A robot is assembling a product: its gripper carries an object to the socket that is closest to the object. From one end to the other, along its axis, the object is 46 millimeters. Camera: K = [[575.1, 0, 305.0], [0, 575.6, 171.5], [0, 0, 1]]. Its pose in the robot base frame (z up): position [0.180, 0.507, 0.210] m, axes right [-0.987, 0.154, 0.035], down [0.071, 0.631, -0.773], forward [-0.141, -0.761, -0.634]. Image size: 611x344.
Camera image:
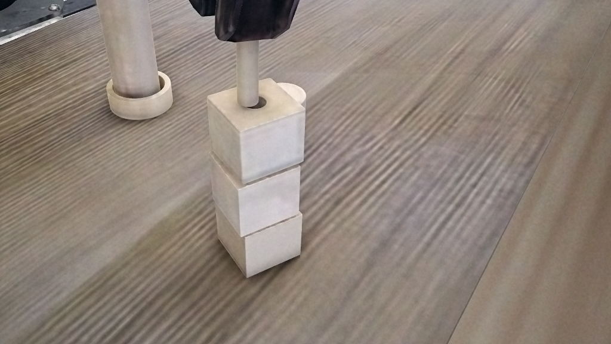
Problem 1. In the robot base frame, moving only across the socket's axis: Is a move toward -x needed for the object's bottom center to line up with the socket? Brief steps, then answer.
Move to the right ≈ 2.8 mm, along [-1.00, 0.07, 0.00]
Move away from the viewer ≈ 0.6 mm, along [-0.07, -1.00, 0.00]
x: 2.8 × -1.0 + 0.6 × -0.07 = -2.8 mm
So: Yes
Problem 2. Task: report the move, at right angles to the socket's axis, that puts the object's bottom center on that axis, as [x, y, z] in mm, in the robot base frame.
[-2.9, -0.4, 0.0]
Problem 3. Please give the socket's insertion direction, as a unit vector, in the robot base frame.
[0.00, 0.00, -1.00]
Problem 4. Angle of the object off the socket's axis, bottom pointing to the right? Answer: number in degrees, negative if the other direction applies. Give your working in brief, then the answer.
Bottom at [247, 101]
20 mm back along its center line: [247, 57]
If it were straight, that would be at [246, 56]
The difference has a component of 1.2 px to the right
At about 2.64 px/mm, that's 1.2 / 2.64 = 0.5 mm
Its top leans asin(0.5 / 20) = 1° that way, so its bottom points to the left
So: -1
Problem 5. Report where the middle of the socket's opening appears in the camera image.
[254, 102]
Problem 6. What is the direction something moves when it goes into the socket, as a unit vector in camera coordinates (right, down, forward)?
[-0.04, 0.77, 0.63]
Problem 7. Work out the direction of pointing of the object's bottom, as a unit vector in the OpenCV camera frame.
[-0.06, 0.77, 0.64]
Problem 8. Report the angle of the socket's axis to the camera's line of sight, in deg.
58
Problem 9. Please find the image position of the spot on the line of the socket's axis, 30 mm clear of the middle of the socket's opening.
[253, 33]
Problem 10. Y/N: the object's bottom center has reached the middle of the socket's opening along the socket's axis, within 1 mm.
Yes
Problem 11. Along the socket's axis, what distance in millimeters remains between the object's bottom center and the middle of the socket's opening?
0.7 mm
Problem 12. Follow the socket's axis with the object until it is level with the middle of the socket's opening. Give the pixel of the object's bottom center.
[247, 103]
